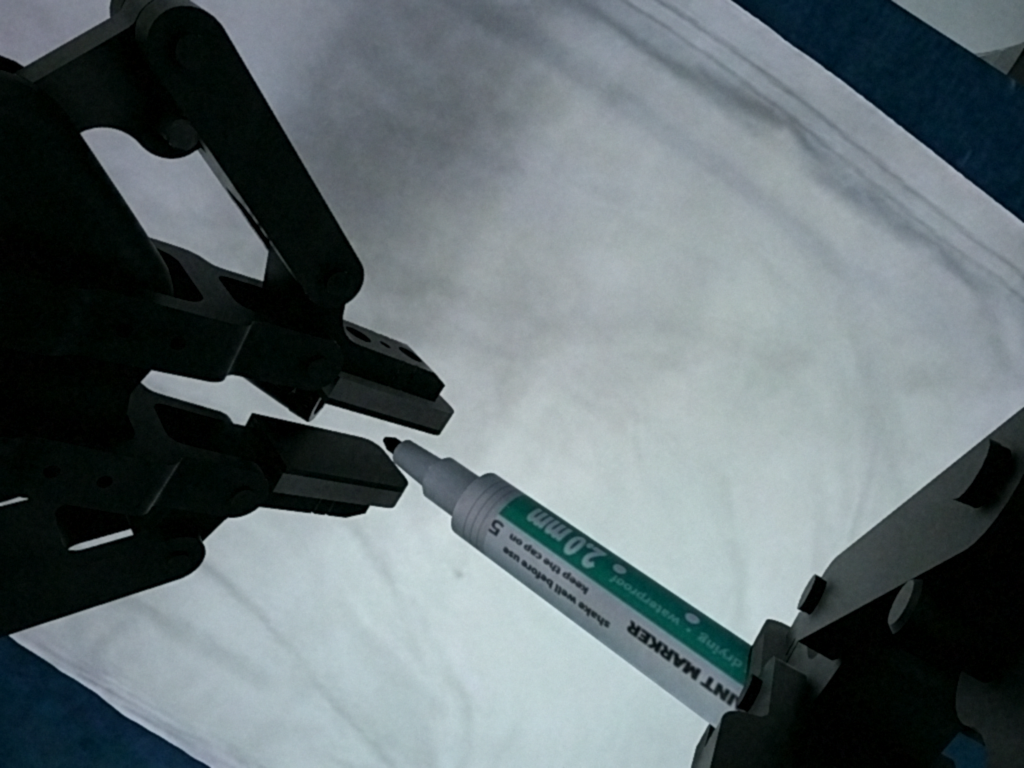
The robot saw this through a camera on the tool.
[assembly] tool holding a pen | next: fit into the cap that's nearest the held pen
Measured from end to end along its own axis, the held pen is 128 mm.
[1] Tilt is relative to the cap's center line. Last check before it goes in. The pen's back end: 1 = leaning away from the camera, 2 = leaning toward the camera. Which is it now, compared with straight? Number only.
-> 2

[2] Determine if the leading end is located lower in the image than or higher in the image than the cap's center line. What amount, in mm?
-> Lower, 1.7 mm

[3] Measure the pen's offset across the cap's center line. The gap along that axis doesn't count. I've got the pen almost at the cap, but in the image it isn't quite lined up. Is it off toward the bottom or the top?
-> bottom

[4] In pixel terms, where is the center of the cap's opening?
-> (327, 395)

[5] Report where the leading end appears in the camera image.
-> (384, 439)

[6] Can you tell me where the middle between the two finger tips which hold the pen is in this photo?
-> (785, 724)

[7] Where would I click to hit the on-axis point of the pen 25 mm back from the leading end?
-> (455, 489)

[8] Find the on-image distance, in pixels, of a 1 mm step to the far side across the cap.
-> 0.5

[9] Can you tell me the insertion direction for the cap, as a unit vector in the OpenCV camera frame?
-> [-0.84, -0.53, -0.06]

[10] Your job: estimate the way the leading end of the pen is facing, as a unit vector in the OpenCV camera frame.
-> [-0.75, -0.44, 0.50]

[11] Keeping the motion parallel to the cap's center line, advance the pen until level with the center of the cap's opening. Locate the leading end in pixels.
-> (323, 400)

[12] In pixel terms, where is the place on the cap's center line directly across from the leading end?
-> (388, 433)
